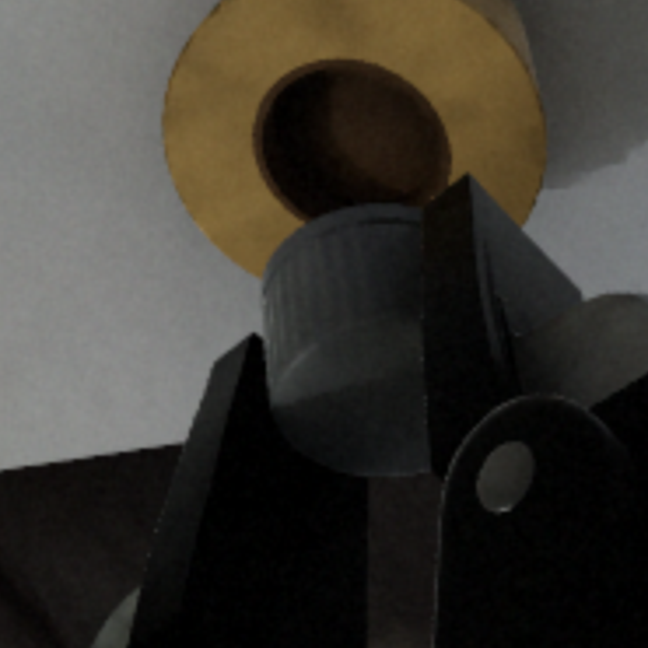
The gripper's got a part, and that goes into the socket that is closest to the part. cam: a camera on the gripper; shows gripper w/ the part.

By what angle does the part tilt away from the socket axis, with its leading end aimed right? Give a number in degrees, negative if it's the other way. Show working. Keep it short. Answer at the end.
Leading end at [376, 290]
10 mm back along its center line: [389, 356]
If it were straight, that would be at [368, 345]
The difference has a component of 22.9 px right
At about 8.91 px/mm, that's 22.9 / 8.91 = 2.6 mm
Its tail end leans asin(2.6 / 10) = 15° that way, so its leading end points left
So: -15

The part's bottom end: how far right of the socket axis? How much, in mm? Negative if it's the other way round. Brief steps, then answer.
Leading end at [376, 290], socket at [351, 154]
Gap along the axis ≈ 35.2 mm
Pushed straight in, it lands at [394, 156]
Its miss has a component of 42.2 px right
Scale that way ≈ 6.23 px/mm
Offset = 42.2 / 6.23 = 6.8 mm
So: 6.8

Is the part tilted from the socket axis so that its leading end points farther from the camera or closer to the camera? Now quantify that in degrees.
Closer, 9 degrees
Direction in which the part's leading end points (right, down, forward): [-0.16, -0.61, 0.78]
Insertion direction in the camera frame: [0.08, -0.46, 0.88]
